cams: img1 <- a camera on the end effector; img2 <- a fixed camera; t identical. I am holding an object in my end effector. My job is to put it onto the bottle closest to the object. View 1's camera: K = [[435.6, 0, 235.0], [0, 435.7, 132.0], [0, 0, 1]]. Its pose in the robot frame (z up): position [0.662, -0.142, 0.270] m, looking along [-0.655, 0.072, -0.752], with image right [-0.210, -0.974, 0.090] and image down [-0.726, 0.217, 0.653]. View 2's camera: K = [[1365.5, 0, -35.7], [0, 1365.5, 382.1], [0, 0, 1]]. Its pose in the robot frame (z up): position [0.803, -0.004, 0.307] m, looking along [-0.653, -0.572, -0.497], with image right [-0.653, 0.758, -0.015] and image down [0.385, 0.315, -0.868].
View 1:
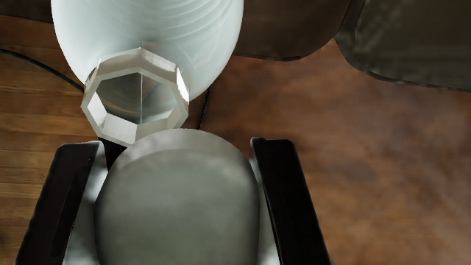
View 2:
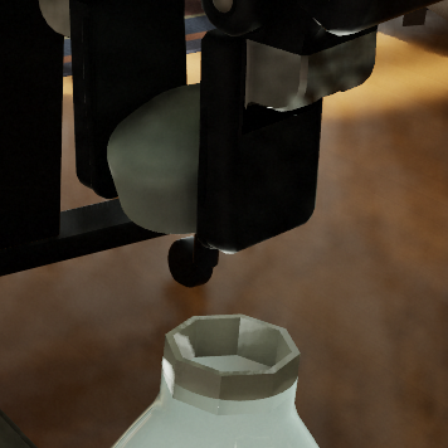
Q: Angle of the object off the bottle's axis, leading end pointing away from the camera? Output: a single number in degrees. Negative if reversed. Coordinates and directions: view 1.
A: 22
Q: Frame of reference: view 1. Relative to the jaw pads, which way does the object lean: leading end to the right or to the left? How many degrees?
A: 0°
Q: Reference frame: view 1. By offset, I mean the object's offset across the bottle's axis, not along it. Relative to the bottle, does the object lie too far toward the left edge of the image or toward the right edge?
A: It lies too far toward the right edge.
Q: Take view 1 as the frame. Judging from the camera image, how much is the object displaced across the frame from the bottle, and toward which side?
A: 11.0 mm toward the right
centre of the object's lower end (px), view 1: (182, 202)
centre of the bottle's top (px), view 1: (135, 111)
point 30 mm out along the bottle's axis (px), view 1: (122, 212)
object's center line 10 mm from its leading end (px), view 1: (181, 230)
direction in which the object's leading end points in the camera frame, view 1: [-0.09, -0.32, 0.94]
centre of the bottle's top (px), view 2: (231, 343)
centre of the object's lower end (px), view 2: (200, 181)
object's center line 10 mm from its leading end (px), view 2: (188, 136)
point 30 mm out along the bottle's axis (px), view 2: (246, 190)
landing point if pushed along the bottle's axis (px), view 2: (190, 321)
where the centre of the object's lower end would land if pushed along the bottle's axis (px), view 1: (183, 110)
